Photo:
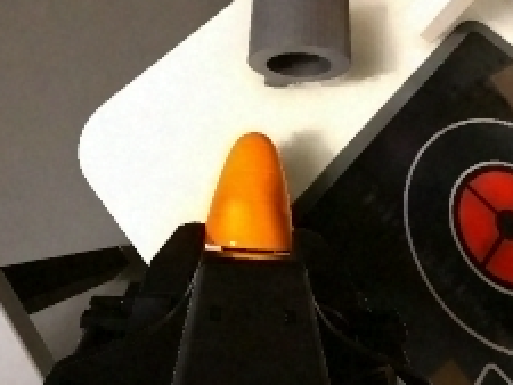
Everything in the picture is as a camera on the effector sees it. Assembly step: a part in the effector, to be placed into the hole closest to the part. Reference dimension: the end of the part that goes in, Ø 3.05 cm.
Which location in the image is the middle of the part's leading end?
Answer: (255, 132)
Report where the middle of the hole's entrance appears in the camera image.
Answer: (298, 65)
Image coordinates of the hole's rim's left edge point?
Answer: (265, 64)
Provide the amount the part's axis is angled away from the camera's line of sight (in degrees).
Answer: 79
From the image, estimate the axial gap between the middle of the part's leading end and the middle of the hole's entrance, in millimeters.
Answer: 34
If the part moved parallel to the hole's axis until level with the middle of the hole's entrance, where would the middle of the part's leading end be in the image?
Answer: (260, 64)
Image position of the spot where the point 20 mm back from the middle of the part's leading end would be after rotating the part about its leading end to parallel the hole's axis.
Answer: (252, 178)
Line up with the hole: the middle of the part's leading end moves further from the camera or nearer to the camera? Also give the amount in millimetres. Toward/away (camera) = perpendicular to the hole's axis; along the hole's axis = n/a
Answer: Unclear from this view: probably between 11 mm nearer and 2 mm further. I'd look again from closer, or from another side.
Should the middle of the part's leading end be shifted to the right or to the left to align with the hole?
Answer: right
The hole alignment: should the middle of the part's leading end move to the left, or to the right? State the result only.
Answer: right
